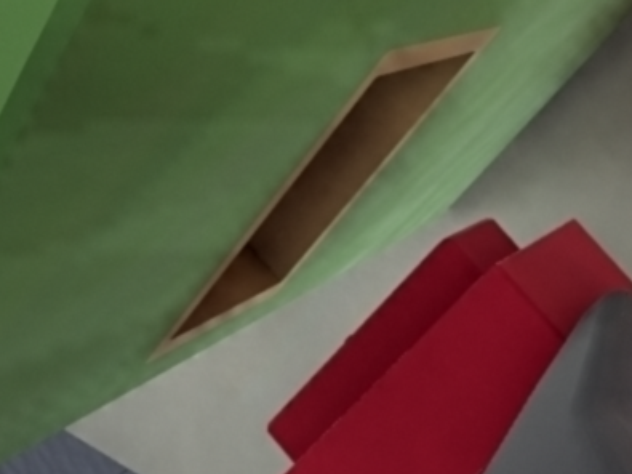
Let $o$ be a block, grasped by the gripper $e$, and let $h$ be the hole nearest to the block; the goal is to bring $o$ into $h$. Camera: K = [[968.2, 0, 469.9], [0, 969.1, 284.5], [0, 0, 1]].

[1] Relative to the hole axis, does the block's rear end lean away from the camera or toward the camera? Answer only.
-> toward

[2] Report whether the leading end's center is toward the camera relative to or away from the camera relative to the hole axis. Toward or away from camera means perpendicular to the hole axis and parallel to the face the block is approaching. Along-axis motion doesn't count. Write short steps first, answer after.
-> Leading end at (372, 323), hole at (319, 198)
Gap along the axis ≈ 11.4 mm
Pushed straight in, it lands at (278, 219)
Its miss has a component of 11.6 px toward the camera
Scale that way ≈ 2.89 px/mm
Offset = 11.6 / 2.89 = 4.0 mm
Answer: toward

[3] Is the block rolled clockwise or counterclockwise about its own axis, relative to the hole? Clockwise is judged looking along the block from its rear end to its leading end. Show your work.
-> Across its leading end, its midline runs from (290, 410) to (468, 223)
Matched to the hole, that would run from (294, 407) to (465, 224)
So it's rolled about 3° clockwise
Answer: clockwise

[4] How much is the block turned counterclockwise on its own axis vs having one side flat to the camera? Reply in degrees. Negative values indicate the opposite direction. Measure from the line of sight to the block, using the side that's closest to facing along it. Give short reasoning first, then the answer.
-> Across its leading end, its midline runs from (290, 410) to (468, 223)
Square to the camera, that would run from (252, 427) to (488, 223)
So it's rolled about 35° counterclockwise
Answer: 35

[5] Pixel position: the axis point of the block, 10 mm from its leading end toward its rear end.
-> (455, 418)

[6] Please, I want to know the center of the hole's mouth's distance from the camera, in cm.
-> 8.4 cm

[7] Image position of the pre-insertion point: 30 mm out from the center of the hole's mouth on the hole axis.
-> (557, 463)

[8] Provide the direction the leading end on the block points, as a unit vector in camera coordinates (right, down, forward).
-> [-0.66, -0.74, 0.10]

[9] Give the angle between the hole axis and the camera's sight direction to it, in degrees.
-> 77 degrees

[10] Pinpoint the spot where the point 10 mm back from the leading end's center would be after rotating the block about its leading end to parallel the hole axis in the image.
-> (456, 417)

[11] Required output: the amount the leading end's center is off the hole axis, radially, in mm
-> 5.4 mm
